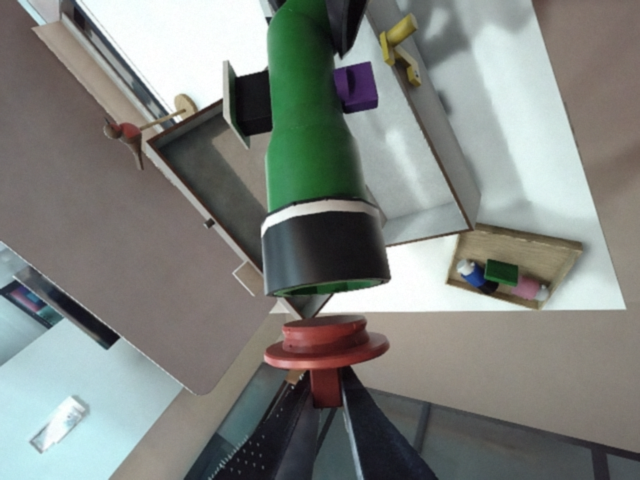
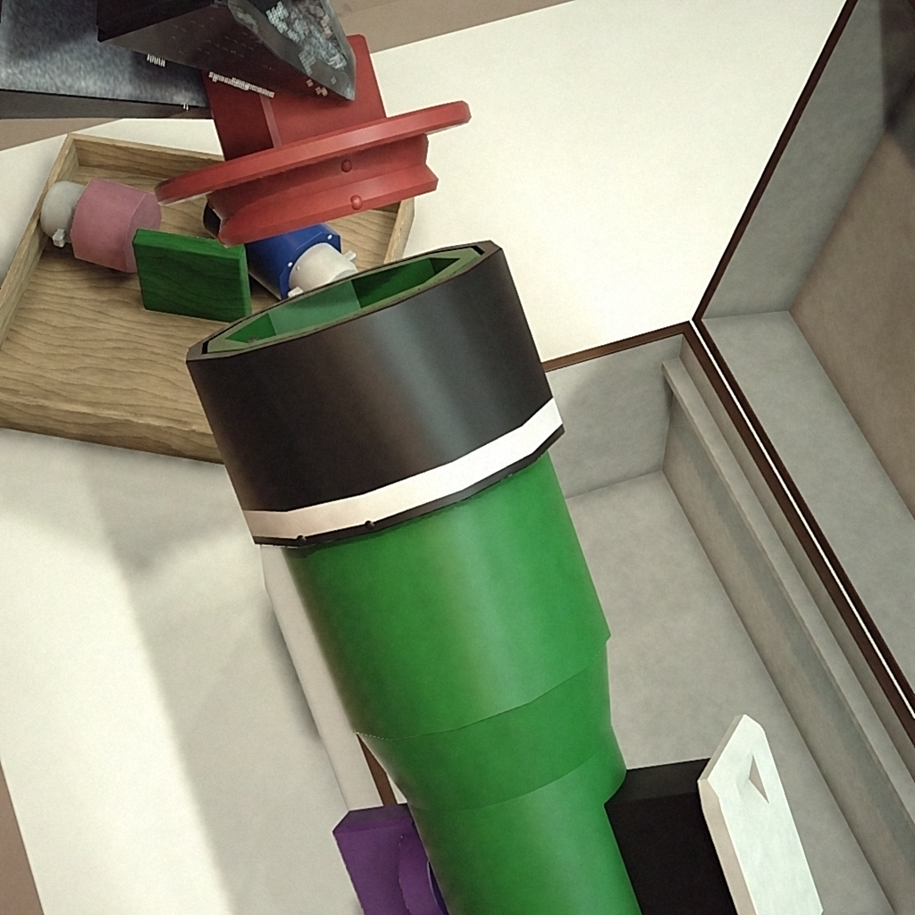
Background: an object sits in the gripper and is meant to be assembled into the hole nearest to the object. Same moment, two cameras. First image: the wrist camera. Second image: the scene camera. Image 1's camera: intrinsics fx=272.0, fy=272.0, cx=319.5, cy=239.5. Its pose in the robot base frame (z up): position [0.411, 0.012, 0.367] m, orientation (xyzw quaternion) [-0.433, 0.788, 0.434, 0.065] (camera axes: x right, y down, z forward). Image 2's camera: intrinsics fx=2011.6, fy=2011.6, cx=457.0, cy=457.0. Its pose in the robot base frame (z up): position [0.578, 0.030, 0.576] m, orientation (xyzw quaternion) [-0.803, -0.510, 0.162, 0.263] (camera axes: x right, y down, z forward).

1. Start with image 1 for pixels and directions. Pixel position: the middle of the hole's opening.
(328, 289)

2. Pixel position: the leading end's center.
(324, 320)

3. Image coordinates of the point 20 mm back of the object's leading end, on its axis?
(328, 364)

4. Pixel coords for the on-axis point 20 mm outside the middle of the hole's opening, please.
(333, 331)

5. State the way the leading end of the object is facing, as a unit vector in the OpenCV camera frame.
[-0.10, -0.98, 0.17]

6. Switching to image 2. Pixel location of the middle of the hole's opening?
(342, 298)

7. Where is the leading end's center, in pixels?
(331, 218)

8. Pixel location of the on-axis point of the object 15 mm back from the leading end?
(308, 137)

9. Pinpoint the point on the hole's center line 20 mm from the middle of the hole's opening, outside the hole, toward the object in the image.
(304, 194)

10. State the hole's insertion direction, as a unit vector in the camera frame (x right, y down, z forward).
[0.33, 0.92, 0.22]

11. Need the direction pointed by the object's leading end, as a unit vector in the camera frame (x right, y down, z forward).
[0.26, 0.95, 0.14]

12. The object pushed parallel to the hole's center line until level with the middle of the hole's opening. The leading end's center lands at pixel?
(358, 294)

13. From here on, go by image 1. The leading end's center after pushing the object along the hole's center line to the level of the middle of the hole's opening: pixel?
(320, 290)

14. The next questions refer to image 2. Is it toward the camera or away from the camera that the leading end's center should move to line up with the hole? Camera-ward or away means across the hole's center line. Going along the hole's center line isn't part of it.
Away

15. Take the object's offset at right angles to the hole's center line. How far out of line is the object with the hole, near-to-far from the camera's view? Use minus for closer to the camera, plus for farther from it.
-2 mm

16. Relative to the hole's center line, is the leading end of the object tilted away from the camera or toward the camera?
Toward

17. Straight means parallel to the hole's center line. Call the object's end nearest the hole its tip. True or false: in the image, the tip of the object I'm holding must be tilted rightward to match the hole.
True

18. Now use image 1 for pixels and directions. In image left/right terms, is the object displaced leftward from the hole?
Yes
